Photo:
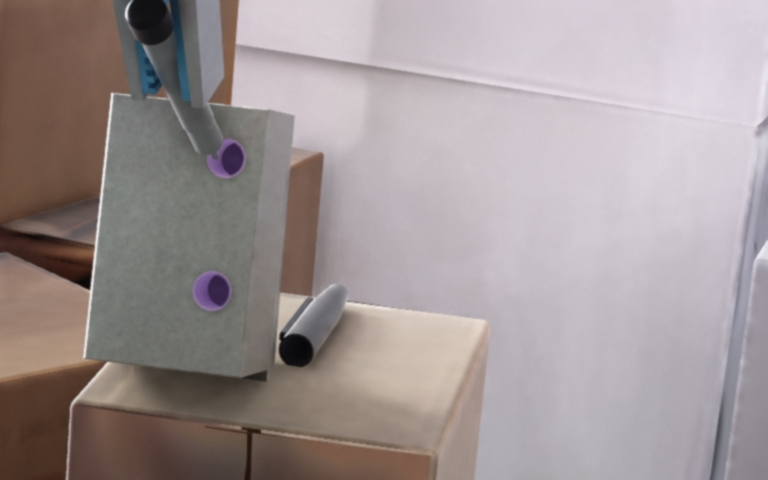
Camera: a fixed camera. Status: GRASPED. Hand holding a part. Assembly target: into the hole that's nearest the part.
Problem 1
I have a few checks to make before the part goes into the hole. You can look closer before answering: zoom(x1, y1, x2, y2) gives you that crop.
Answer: zoom(170, 100, 290, 220)
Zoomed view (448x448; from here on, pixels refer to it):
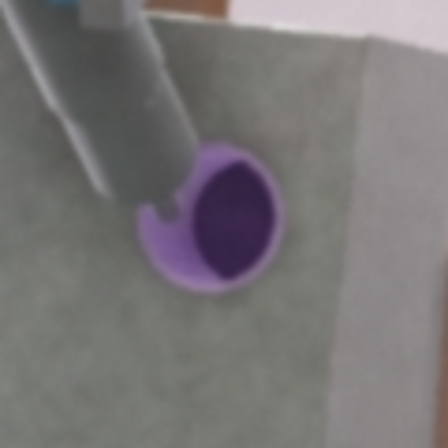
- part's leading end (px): (172, 217)
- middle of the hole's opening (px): (210, 217)
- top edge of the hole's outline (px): (210, 150)
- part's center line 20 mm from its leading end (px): (111, 88)
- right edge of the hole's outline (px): (275, 216)
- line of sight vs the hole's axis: 13°
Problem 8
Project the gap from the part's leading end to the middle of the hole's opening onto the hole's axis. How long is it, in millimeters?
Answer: Unclear from nearly end-on: about 0 to 31 mm. A side view would help.
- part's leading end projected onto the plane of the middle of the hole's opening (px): (172, 217)
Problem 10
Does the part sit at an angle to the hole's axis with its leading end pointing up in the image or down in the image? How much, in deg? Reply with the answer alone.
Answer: 29° down
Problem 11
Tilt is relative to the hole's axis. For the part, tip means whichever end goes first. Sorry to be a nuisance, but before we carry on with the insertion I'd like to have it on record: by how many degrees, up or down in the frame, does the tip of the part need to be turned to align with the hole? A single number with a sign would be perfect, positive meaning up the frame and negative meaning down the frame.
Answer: +29°
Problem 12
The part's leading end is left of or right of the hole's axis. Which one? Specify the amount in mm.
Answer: 3 mm left
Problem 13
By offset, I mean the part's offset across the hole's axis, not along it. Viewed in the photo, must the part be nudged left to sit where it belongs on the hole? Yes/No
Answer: No
